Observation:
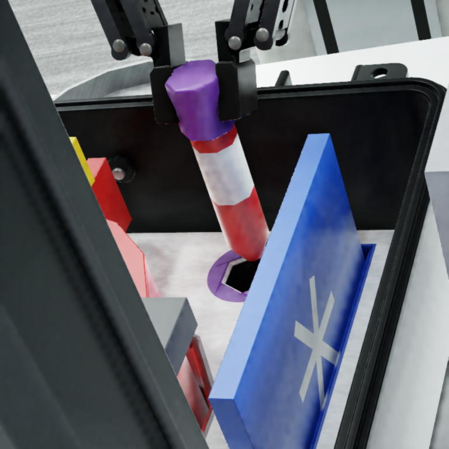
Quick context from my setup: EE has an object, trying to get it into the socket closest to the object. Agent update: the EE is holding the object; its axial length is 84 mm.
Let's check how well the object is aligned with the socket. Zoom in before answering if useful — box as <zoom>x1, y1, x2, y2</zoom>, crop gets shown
<zoom>150, 150, 350, 350</zoom>
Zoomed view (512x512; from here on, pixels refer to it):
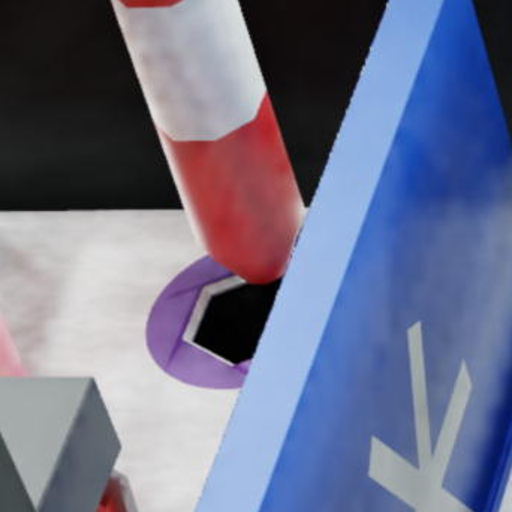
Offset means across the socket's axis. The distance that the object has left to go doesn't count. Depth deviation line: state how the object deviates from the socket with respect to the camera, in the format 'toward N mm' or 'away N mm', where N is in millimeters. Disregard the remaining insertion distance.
away 4.4 mm
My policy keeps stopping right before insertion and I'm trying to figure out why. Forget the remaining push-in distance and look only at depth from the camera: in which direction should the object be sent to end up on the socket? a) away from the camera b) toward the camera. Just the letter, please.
b
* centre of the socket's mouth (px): [252, 310]
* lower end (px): [265, 269]
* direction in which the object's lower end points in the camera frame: [0.26, 0.75, 0.61]
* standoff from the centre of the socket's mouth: 0.0029 m
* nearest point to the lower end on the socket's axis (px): [247, 295]
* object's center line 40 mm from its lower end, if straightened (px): [192, 62]
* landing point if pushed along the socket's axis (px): [270, 284]
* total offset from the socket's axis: 0.0058 m
